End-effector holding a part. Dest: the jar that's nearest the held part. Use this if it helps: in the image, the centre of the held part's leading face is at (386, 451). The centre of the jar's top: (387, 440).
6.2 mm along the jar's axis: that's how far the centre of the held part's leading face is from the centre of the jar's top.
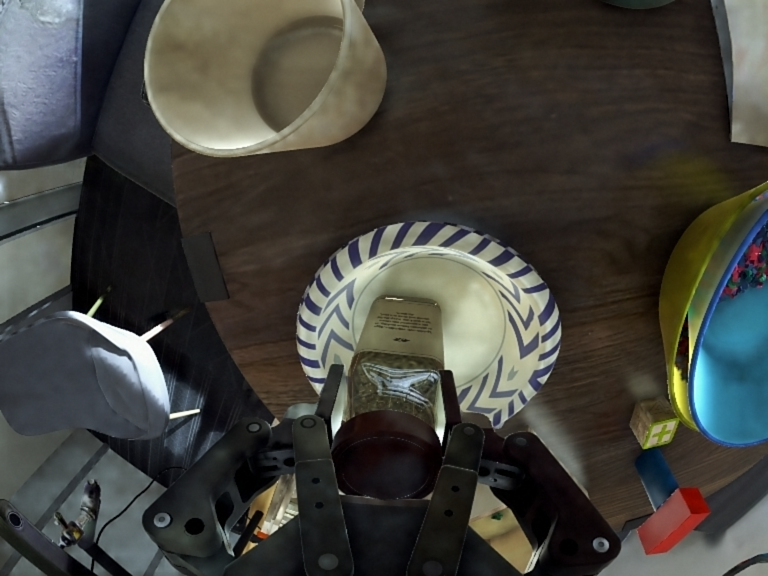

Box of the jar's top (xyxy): [342, 407, 433, 469]
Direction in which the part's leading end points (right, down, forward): [0.05, -0.32, 0.95]
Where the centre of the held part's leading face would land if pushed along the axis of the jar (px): (388, 440)
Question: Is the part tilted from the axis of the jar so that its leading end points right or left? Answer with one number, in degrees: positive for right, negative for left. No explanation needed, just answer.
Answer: -4
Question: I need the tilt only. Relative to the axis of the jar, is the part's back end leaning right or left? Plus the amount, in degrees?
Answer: Right, 4 deg
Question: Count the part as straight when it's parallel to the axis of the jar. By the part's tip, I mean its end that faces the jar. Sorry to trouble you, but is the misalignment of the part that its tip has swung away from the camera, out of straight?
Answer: Yes
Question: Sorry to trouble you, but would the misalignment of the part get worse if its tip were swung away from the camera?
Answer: Yes
